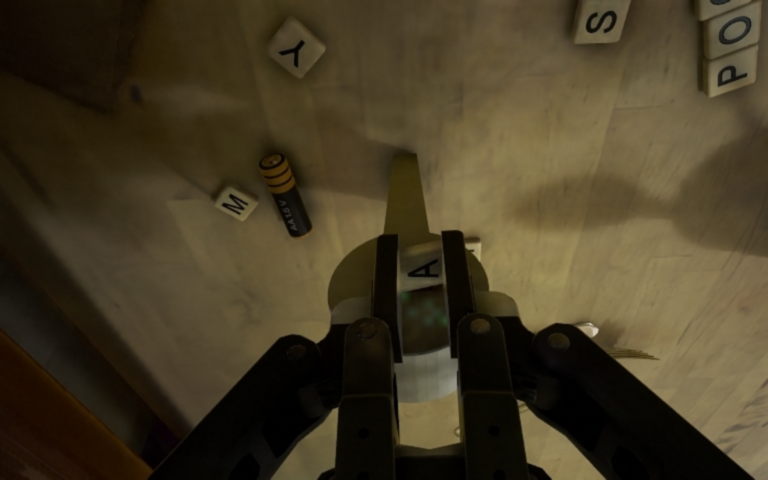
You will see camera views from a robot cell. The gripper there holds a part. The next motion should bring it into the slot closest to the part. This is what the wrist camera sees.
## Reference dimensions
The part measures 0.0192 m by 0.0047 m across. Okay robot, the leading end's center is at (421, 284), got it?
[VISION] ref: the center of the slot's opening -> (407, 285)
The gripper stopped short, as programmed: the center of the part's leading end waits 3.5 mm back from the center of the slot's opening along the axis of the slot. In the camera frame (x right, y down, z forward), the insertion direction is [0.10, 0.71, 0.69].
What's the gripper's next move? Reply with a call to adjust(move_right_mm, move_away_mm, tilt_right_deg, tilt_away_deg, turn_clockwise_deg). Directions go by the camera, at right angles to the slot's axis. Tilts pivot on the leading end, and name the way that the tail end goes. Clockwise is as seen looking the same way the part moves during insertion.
adjust(-5.3, 3.2, 0, 2, 13)
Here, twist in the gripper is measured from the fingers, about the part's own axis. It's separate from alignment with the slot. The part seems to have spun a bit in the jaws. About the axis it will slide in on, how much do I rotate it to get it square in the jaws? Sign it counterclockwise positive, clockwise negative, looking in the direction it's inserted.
-13°
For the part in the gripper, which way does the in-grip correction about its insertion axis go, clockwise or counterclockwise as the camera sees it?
clockwise
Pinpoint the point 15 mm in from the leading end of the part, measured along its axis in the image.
(419, 257)
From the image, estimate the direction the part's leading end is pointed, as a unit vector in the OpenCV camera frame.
[0.09, 0.69, 0.72]
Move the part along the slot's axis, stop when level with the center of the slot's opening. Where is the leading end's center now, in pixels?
(421, 290)
